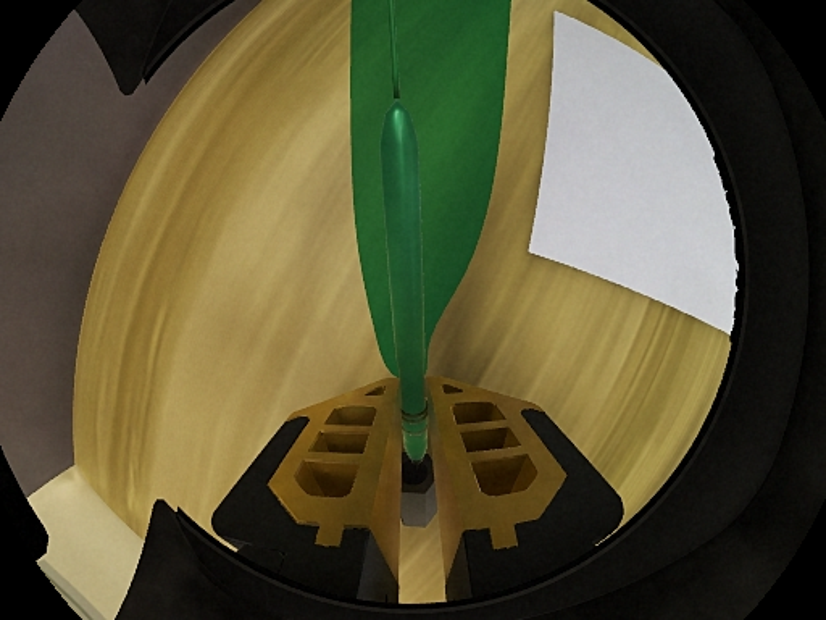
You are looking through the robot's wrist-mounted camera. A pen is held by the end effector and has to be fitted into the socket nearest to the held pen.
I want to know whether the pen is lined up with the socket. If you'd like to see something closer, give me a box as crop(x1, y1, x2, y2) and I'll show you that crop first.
crop(330, 360, 500, 530)
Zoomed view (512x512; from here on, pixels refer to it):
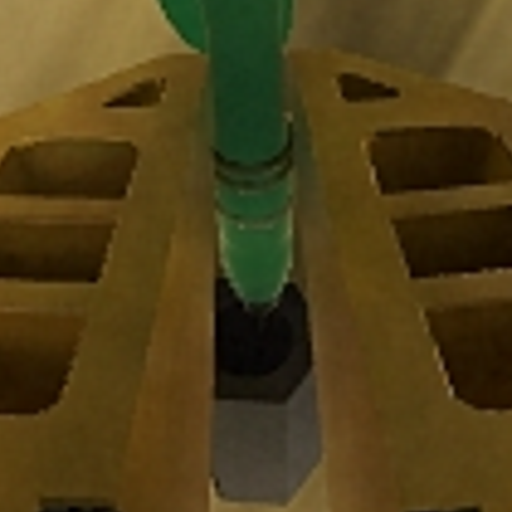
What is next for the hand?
Move the pen 1.8 mm to the left and 3.4 mm toward the viewer. Then slide it straight in.
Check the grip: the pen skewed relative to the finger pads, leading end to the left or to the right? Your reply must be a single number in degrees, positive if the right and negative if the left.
0
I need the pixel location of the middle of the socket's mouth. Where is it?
(249, 338)
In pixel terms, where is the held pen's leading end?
(260, 312)
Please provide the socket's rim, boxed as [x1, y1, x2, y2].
[204, 301, 293, 377]
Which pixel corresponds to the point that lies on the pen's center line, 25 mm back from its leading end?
(254, 216)
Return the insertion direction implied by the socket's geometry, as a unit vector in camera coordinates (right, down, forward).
[0.04, 0.83, 0.56]
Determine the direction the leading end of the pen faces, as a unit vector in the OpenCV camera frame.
[0.04, 0.83, 0.56]
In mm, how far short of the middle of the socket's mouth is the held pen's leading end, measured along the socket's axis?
1.3 mm
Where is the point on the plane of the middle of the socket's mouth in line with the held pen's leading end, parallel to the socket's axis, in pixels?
(261, 317)
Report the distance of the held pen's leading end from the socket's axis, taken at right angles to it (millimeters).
3.8
